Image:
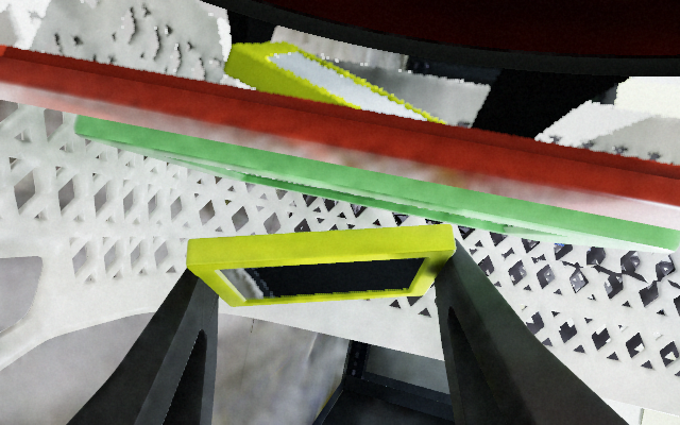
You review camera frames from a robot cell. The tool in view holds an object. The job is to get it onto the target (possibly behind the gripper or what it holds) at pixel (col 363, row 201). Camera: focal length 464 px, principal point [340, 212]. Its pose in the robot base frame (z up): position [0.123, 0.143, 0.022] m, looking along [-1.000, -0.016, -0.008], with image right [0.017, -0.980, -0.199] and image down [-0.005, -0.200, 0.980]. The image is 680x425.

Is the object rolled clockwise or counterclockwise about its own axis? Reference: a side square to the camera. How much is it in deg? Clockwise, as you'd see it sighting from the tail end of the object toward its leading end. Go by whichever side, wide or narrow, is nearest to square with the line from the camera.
1.4° counterclockwise
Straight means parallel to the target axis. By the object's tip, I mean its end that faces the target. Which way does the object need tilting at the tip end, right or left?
Right
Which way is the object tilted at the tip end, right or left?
Left
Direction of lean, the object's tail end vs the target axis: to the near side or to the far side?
near side
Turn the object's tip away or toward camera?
toward
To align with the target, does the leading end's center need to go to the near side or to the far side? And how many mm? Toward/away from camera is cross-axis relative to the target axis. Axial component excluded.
Hard to tell from this view: probably between 18.0 mm to the near side and 4.0 mm to the far side. I'd look again from closer, or from another side.
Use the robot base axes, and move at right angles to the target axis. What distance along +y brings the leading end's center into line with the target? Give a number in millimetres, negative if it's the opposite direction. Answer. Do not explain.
-6.6
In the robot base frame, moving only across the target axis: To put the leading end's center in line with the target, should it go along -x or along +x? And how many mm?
Unclear from this view: probably between 12.0 mm -x and 3.0 mm +x. I'd look again from closer, or from another side.
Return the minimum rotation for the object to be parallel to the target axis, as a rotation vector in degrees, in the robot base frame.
[-14, -23, 0]
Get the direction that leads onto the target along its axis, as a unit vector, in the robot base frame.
[0.00, 0.00, -1.00]
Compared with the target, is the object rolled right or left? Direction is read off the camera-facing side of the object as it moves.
right
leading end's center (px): [324, 259]
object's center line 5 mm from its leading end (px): [325, 279]
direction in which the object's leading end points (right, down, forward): [-0.06, -0.92, 0.39]
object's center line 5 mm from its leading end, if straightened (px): [319, 279]
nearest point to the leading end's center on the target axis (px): [350, 265]
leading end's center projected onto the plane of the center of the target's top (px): [337, 196]
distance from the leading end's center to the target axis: 6.7 mm
